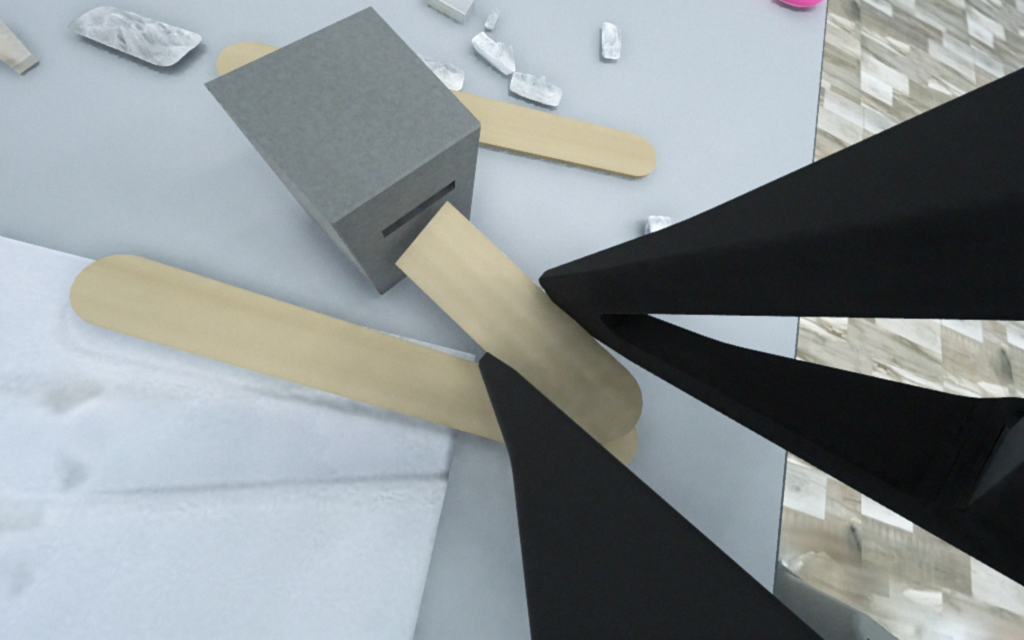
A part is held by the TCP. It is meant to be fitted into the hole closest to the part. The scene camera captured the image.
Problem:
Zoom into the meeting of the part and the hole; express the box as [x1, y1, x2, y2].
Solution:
[290, 60, 660, 430]
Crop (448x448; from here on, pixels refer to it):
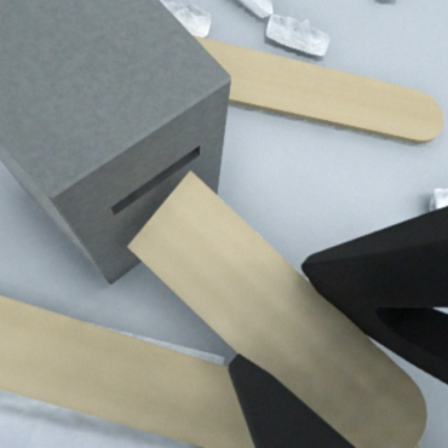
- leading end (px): [159, 210]
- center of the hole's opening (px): [157, 179]
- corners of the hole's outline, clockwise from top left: [110, 207], [200, 145], [199, 155], [114, 215]
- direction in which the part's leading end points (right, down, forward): [-0.72, -0.69, 0.05]
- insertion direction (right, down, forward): [-0.68, -0.73, 0.03]
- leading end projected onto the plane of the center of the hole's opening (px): [147, 196]
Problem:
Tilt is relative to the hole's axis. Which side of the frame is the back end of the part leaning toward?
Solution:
Right
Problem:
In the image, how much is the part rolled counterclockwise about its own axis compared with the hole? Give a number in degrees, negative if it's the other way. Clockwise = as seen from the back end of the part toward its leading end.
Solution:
+25
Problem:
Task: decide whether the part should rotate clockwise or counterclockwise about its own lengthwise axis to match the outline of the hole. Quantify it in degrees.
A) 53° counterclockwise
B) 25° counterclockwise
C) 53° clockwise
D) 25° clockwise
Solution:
D
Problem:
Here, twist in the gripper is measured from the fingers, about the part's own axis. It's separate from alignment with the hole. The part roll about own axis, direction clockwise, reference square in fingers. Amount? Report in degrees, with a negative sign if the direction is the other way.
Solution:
-18
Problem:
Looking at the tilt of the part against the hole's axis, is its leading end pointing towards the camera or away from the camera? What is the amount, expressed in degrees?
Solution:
1° away
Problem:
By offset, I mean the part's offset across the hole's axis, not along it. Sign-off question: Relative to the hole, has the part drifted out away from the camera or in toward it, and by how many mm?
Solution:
Out away from the camera, 2 mm
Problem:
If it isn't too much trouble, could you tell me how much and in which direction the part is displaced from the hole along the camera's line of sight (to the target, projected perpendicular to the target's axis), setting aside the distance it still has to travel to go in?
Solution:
2 mm away from the camera
